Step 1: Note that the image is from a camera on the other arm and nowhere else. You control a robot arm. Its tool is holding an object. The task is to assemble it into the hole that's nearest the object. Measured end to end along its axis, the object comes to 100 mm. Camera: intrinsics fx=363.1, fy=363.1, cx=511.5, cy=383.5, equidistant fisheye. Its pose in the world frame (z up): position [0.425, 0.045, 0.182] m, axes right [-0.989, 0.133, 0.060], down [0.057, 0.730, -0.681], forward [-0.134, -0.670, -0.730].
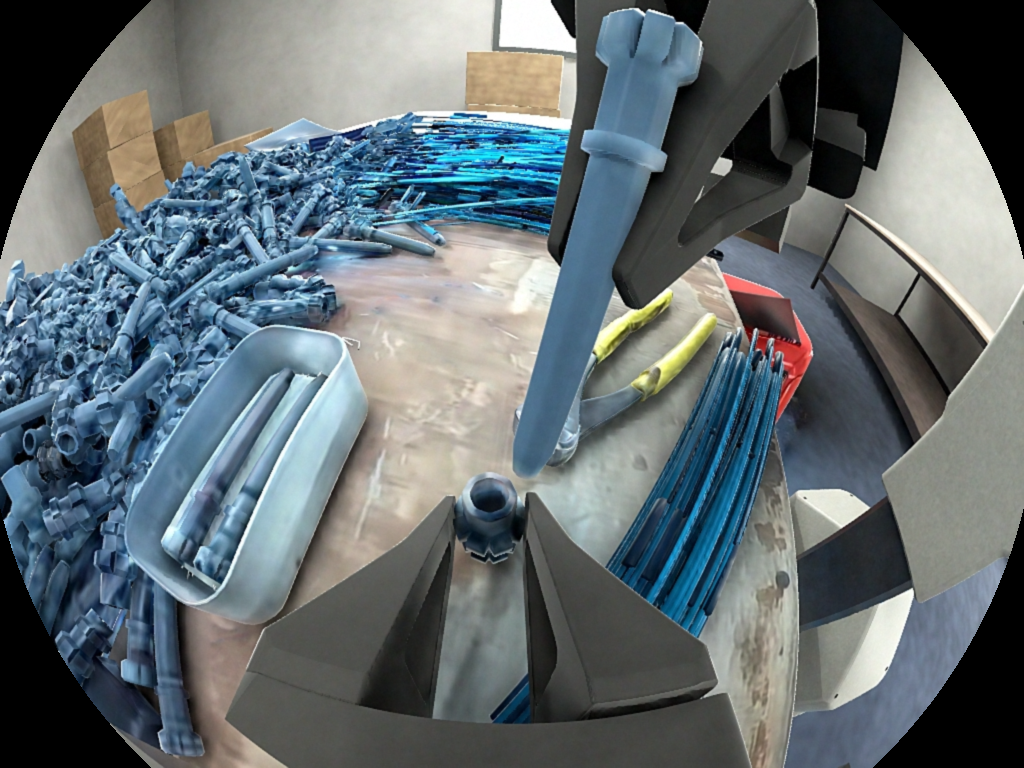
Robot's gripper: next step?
Swing the object's rear end 7 deg to the left and 14 deg nearer to the camera, pivoting on its bottom. Move the object 9 mm to the left and 4 mm nearer to the camera. Then guide it straight in.
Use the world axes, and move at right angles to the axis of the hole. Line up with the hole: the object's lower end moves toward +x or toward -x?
+x
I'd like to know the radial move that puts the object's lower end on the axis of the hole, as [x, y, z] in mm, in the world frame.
[9.3, 2.1, 0.0]
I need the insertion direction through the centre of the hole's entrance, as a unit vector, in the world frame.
[0.00, 0.00, -1.00]
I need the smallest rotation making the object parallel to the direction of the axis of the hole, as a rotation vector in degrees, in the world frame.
[-12, 10, 0]
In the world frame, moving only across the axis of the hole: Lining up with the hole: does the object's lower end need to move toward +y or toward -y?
+y
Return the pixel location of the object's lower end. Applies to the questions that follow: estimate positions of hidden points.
(525,469)
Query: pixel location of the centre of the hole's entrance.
(489,494)
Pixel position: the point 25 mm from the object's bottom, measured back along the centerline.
(552,390)
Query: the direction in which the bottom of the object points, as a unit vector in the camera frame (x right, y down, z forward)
[-0.21, 0.82, 0.54]
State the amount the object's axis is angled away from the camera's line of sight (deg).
45 deg
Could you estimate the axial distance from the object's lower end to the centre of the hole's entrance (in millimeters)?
9 mm
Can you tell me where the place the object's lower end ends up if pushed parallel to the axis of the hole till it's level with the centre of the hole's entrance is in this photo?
(522,484)
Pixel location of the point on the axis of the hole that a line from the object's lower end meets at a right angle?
(489,479)
